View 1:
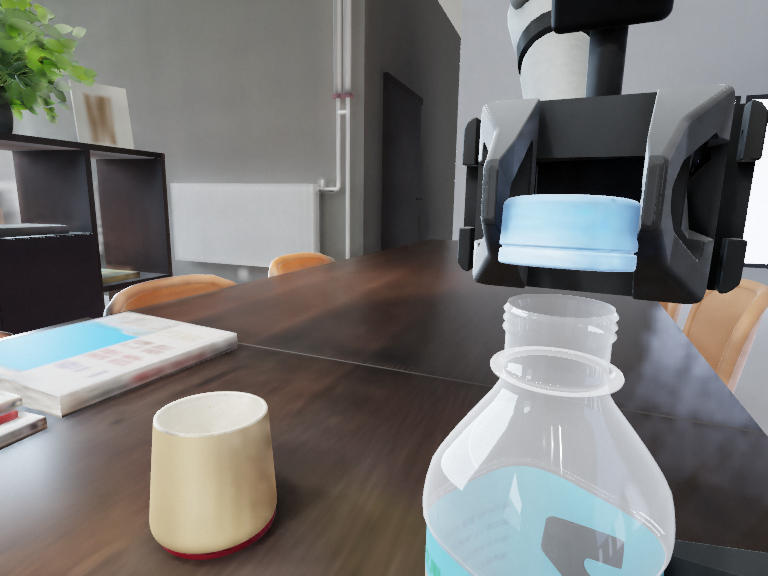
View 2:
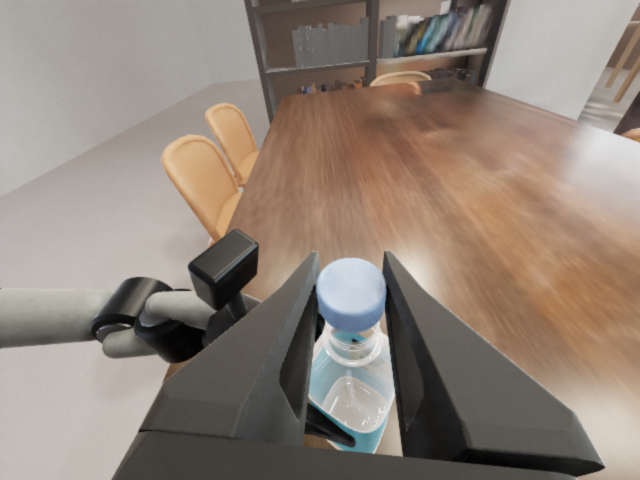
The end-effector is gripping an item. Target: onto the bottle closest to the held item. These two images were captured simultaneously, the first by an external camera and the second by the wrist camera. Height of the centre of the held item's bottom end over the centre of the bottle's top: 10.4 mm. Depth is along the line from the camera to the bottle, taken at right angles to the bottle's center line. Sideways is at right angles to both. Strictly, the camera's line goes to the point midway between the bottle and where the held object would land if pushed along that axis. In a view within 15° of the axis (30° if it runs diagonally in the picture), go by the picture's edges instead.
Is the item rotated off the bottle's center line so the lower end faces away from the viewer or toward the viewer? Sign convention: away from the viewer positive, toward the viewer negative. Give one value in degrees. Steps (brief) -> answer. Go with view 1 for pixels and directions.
If it were straight, the item would be seen about 83° from end-on
It's seen about 88° from end-on
Its top leans 88 - 83 = 5° away from the viewer, so its lower end points toward the viewer
Answer: -5
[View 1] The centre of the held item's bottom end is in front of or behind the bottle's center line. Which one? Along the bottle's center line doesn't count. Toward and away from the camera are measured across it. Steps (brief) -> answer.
View 1: lower end at (563, 266), bottle at (559, 306)
View 2: lower end at (351, 302), bottle at (351, 318)
Let g be the gap along the axis, d the offset away from view 1's camera, and s the offset to the right in view 1
s ≈ 0.0 mm
In view 1 it looks 9.7 mm out along the axis: 0.98 g + 0.21 d = 9.7
In view 2 it looks 7.5 mm out along the axis: 0.53 g - 0.85 d - 0.06 s = 7.5
Solving: g = 10.4 mm, d = -2.3 mm
Answer: in front
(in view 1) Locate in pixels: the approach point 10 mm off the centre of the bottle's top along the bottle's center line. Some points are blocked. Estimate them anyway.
(563, 267)
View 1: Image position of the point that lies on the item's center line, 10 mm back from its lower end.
(567, 224)
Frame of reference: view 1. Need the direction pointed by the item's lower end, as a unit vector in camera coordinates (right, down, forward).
[-0.06, 0.99, 0.11]
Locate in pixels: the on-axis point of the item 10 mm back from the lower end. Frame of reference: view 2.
(350, 290)
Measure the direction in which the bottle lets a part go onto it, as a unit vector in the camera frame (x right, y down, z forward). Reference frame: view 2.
[0.09, 0.76, 0.64]
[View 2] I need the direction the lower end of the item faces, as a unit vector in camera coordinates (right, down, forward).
[0.10, 0.70, 0.71]
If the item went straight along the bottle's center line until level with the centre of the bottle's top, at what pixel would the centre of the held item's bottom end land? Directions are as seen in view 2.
(351, 314)
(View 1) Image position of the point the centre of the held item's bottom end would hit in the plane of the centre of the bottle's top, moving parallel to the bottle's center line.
(559, 308)
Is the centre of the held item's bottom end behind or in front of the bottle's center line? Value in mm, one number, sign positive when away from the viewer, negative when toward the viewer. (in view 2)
+2.3
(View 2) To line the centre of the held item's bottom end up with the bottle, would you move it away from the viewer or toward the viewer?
toward
